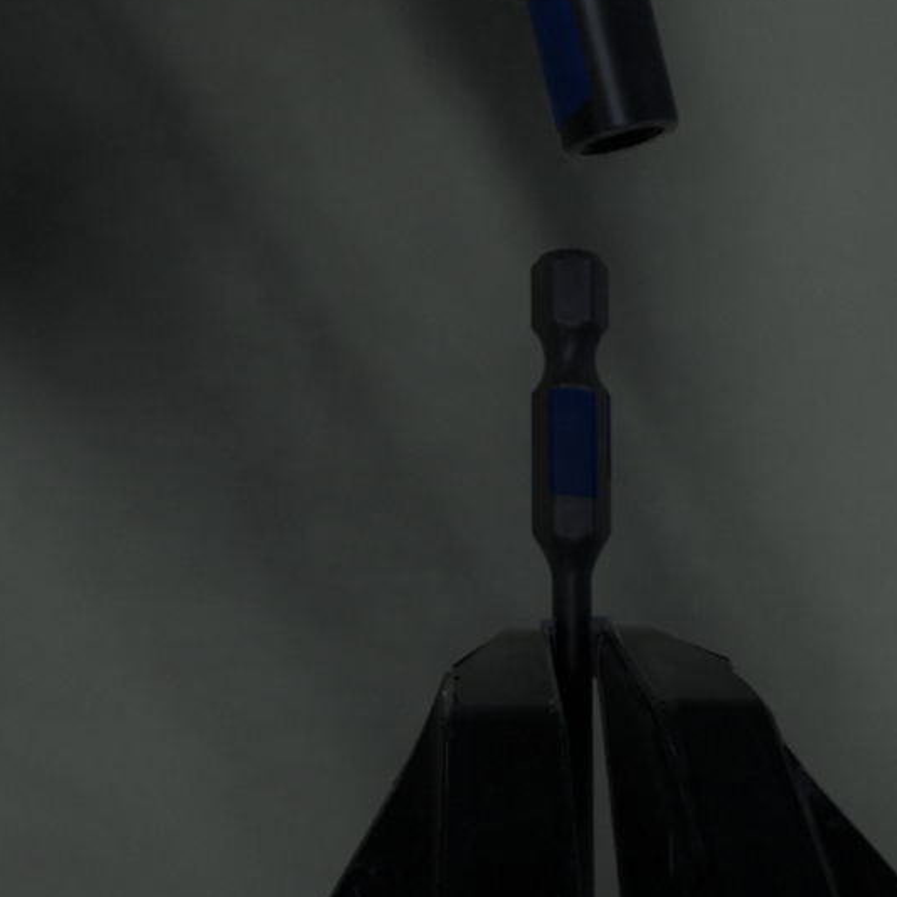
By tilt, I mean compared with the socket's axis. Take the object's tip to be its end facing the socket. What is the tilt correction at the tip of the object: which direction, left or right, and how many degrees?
Left, 12.5°
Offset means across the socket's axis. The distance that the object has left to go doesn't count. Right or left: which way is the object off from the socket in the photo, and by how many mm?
Left, 7 mm
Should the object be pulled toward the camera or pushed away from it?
pulled
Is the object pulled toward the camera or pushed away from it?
pushed
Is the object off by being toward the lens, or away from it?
Away from the lens, 7 mm.
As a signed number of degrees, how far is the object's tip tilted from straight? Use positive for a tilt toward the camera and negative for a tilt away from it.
-11.6°
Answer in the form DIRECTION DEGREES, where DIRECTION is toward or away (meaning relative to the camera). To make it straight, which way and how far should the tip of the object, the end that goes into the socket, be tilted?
toward 11.6
